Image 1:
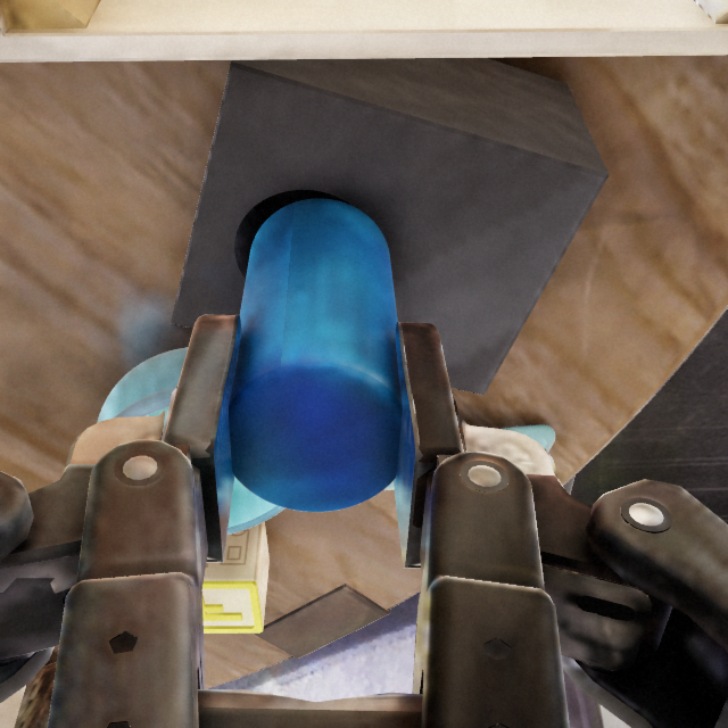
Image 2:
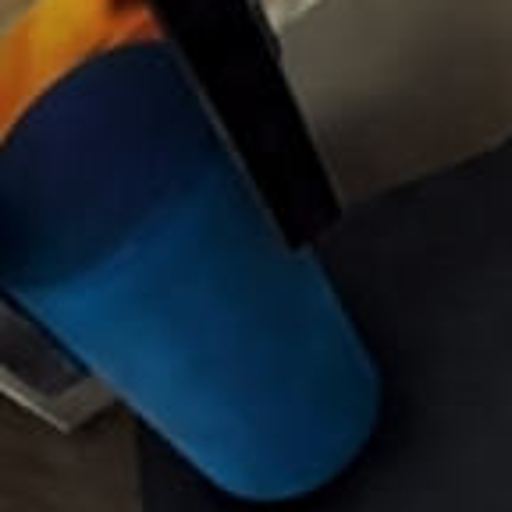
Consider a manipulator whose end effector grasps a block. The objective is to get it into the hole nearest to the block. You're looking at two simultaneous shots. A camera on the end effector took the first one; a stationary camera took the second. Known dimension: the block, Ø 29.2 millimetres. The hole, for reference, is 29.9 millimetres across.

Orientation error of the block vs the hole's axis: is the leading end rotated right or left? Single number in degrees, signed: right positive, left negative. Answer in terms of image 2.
2.2
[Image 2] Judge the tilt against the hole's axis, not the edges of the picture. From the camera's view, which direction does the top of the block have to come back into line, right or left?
Right
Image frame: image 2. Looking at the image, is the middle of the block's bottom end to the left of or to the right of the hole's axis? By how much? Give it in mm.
right, 3.0 mm
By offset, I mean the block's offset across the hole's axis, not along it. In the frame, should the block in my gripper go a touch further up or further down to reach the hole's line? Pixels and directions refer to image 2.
down
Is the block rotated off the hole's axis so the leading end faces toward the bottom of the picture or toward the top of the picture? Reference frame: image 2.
down
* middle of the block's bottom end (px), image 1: (320, 262)
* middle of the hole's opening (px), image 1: (305, 252)
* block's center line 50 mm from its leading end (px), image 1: (316, 405)
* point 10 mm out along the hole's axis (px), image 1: (304, 279)
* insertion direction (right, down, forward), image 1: [-0.02, -0.66, 0.75]
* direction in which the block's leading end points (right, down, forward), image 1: [-0.03, -0.56, 0.83]
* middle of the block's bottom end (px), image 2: (282, 414)
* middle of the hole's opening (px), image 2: (270, 431)
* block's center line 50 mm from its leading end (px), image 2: (128, 219)
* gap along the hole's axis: 3.5 mm
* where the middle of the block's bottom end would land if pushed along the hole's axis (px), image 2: (288, 422)
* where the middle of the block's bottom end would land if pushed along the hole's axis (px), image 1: (320, 252)
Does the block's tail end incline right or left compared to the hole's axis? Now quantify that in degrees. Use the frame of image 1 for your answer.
0.0°
